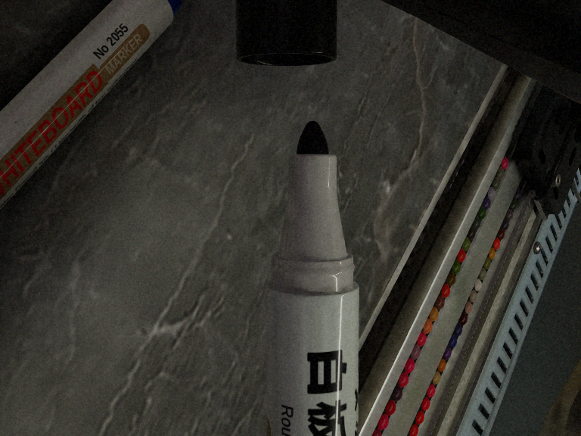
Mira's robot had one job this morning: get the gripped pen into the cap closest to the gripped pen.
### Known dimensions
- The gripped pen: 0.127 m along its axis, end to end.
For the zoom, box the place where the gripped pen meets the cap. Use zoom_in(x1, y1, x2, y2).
zoom_in(150, 0, 510, 360)
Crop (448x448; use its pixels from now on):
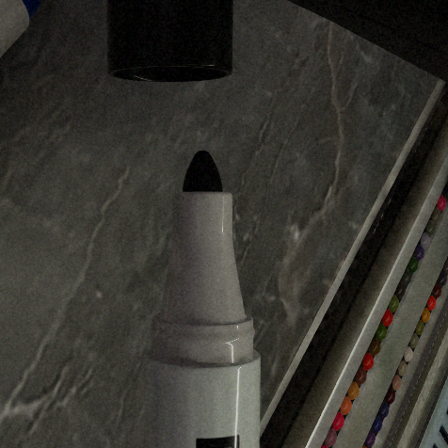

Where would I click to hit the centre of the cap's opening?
(169, 74)

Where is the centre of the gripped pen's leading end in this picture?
(202, 150)

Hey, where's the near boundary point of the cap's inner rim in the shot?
(168, 66)

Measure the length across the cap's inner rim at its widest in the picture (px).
109

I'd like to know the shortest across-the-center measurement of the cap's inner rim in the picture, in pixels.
15

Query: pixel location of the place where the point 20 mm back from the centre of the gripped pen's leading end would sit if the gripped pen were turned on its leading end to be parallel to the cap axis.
(201, 319)

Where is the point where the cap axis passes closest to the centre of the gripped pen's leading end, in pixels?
(170, 150)

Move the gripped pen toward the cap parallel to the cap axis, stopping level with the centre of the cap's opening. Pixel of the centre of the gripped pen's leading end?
(202, 74)

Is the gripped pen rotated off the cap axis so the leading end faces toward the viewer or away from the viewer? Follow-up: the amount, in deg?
4 deg away

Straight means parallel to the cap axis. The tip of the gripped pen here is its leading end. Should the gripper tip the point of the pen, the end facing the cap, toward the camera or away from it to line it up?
Toward the camera
